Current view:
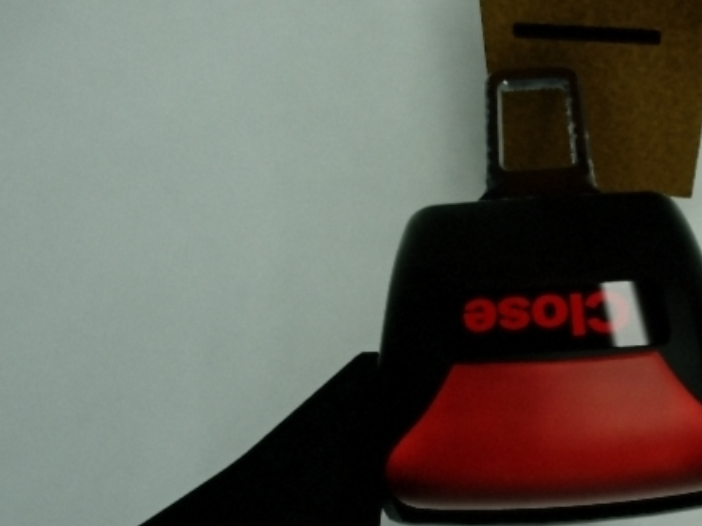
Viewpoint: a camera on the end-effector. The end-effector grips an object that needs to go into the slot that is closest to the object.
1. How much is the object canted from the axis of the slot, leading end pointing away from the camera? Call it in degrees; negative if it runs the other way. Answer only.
0
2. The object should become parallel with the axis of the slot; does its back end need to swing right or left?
left
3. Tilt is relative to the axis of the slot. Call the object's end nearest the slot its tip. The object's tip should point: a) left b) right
b
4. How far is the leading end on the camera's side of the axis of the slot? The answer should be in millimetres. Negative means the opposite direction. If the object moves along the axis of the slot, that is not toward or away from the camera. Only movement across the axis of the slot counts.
-4.5
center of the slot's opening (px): [585, 33]
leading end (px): [531, 71]
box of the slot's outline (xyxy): [512, 23, 659, 44]
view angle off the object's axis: 42 degrees
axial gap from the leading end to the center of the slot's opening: 10.1 mm
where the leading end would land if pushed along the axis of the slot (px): [537, 41]
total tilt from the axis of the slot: 11 degrees
